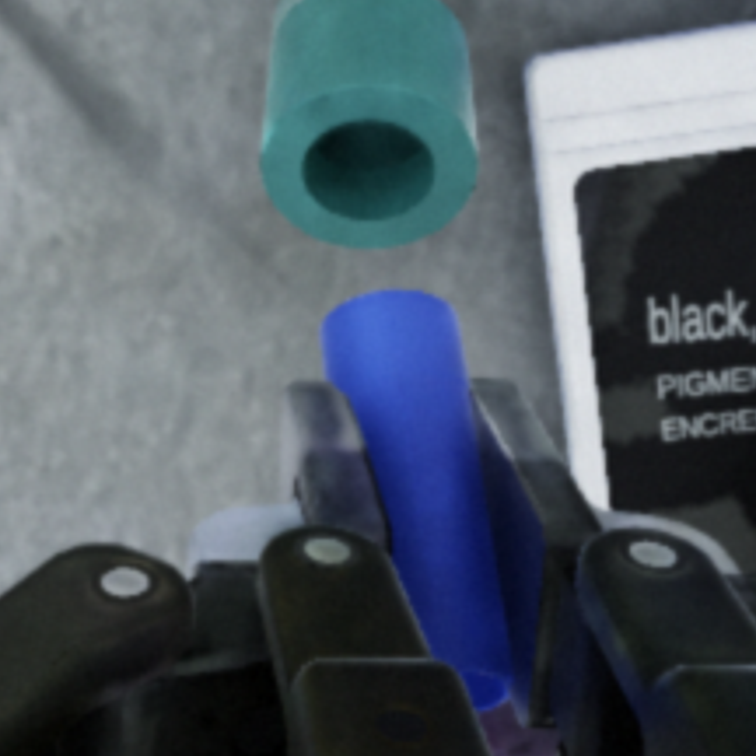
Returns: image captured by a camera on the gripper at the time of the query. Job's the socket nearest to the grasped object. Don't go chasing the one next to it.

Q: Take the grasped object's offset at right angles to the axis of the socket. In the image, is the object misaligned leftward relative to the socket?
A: No

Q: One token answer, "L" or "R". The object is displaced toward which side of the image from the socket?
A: R

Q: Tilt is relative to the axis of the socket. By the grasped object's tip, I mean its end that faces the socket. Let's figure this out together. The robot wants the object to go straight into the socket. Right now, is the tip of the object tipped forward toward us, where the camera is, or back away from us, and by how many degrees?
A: Forward toward us, 11.5 degrees.

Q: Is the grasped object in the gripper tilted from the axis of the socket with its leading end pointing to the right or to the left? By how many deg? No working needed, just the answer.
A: 6.6 degrees left

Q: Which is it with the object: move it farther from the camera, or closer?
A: Move it closer to the camera, 1.5 mm.

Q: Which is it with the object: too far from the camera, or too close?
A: Too far from the camera, 1.5 mm.
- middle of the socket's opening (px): x=367, y=171
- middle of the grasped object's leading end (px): x=388, y=326
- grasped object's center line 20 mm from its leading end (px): x=410, y=474
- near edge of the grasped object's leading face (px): x=390, y=288
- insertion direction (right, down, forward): [0.13, -0.64, 0.76]
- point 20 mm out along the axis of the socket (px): x=367, y=272
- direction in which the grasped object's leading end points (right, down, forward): [-0.01, -0.77, 0.63]
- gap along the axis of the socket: 28.1 mm
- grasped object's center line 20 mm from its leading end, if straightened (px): x=389, y=455
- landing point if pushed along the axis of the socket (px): x=386, y=179
